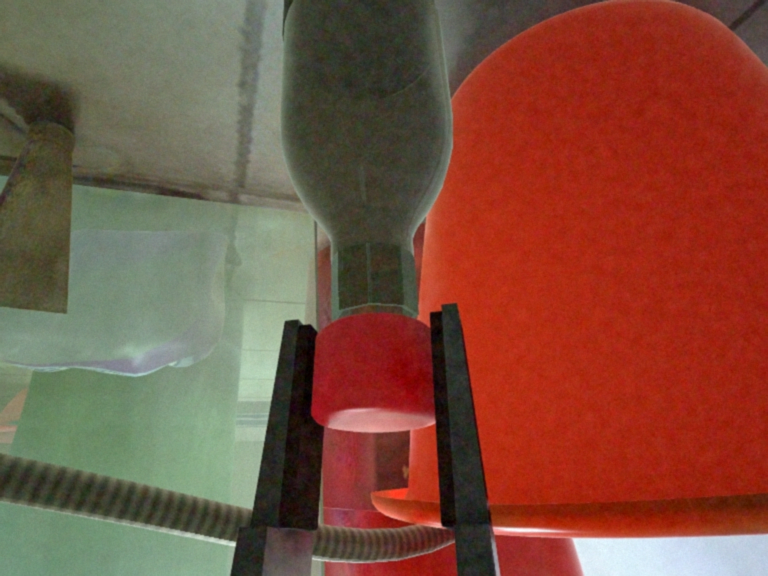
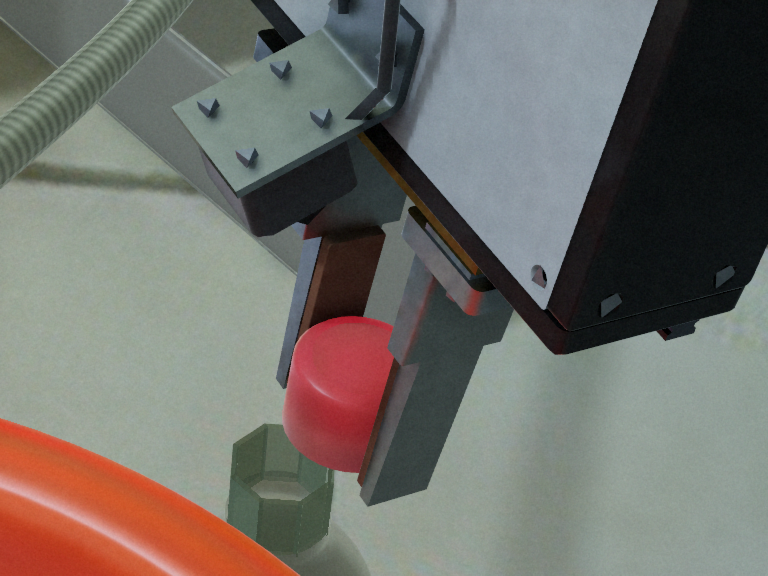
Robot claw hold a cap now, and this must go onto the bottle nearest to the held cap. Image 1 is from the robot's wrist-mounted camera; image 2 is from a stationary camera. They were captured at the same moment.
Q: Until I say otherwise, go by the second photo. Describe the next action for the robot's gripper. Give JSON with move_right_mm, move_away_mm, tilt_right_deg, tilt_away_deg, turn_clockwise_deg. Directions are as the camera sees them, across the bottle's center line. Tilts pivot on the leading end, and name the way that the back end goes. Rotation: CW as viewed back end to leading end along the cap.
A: {"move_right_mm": -14.1, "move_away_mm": -4.9, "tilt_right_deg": -4, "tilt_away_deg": -4, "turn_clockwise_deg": 0}
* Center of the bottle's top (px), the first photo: (375,317)
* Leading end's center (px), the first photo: (376,333)
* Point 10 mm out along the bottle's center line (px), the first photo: (376,350)
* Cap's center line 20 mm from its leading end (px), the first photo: (377,411)
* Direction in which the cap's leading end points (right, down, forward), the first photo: [-0.01, -0.89, 0.45]
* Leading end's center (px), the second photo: (347,428)
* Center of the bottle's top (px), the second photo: (283,463)
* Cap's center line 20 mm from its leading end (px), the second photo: (361,367)
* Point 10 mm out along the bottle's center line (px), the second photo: (285,436)
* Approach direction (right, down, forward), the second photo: [-0.10, 0.71, 0.70]
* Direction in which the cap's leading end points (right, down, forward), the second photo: [-0.16, 0.74, 0.65]
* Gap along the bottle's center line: 0.9 cm
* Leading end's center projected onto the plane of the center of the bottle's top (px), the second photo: (344,454)
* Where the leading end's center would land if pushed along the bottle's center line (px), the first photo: (375,300)
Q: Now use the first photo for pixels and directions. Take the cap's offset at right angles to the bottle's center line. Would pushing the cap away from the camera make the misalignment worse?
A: No
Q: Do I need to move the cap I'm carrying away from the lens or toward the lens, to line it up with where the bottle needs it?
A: I need to move it away from the lens.
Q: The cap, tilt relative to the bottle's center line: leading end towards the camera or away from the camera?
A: Away
